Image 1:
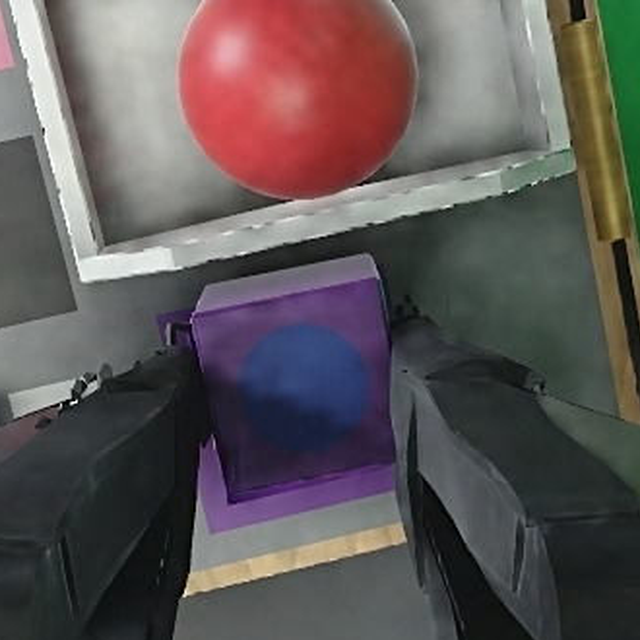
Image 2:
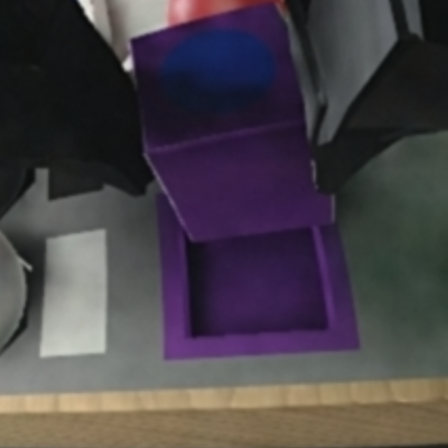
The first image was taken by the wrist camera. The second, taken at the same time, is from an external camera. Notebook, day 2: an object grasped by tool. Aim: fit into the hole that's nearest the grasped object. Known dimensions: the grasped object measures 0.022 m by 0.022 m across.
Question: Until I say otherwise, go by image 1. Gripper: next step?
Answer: Swing the object's tail end 4.5° right and 2.2° up in the image, pivoting on its leading end. Move the object 8.9 mm down in the image. Then slide it straight in.

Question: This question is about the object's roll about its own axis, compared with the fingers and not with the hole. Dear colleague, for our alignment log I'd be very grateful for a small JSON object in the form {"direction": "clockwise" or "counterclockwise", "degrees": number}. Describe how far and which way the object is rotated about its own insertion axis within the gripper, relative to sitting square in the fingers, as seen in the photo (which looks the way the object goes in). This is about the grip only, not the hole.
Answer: {"direction": "counterclockwise", "degrees": 9.8}

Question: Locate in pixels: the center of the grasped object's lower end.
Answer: (303, 351)

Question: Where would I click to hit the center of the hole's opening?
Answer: (295, 401)

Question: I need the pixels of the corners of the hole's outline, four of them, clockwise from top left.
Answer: (186, 333), (366, 294), (400, 466), (224, 505)

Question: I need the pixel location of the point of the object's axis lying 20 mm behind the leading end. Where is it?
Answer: (303, 384)

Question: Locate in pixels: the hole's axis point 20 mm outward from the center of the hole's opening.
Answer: (307, 431)

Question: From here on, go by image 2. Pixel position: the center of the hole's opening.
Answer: (252, 261)

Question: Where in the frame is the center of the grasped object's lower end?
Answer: (251, 172)

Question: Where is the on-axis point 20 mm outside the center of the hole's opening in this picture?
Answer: (242, 187)

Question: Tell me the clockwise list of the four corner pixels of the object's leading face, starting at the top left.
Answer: (177, 132), (302, 107), (335, 226), (191, 245)

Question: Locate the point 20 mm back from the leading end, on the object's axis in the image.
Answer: (220, 79)

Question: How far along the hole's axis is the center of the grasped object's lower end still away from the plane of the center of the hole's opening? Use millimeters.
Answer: 11.7 mm

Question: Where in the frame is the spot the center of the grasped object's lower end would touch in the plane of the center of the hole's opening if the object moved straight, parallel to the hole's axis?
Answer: (257, 214)

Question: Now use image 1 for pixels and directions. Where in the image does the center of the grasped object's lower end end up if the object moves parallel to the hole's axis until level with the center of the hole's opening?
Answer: (296, 337)

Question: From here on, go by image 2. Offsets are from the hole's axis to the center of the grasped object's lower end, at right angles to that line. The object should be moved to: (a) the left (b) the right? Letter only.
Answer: a

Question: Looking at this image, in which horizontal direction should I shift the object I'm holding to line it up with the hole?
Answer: To the left.
